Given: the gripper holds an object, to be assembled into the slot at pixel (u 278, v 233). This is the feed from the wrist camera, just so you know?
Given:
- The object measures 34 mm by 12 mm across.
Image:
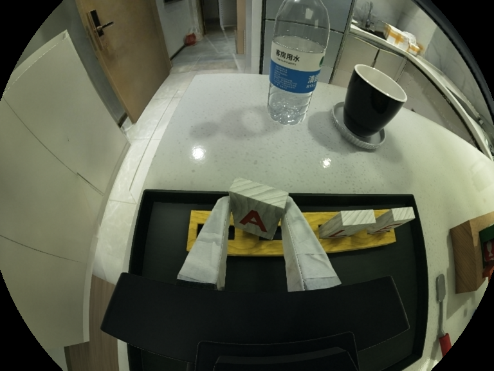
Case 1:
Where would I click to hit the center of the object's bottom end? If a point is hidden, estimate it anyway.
[255, 227]
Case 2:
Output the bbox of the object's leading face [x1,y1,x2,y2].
[233, 215, 276, 240]
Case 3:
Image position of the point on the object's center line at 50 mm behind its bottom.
[258, 196]
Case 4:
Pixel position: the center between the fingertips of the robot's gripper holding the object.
[256, 204]
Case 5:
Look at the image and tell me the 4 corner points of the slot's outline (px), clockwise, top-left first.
[258, 225], [297, 225], [297, 240], [258, 240]
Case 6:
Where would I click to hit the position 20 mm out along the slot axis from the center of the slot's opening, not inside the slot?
[282, 227]
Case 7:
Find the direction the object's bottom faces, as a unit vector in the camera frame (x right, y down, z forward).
[0.00, 0.58, 0.81]
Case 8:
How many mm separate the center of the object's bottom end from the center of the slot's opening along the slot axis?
Unclear from this far: about 8 to 26 mm. A closer look would settle it.
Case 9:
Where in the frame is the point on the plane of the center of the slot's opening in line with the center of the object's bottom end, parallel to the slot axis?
[254, 231]
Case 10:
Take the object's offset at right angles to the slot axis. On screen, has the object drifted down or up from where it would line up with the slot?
Up
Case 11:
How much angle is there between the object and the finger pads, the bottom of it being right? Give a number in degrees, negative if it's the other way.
0
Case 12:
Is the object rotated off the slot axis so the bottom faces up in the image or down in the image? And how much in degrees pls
down, 8°
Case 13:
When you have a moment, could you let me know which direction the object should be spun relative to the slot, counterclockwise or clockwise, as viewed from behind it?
Counterclockwise
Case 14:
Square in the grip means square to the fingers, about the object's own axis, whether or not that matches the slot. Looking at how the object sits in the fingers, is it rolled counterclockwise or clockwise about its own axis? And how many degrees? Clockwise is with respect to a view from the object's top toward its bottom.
clockwise, 19°
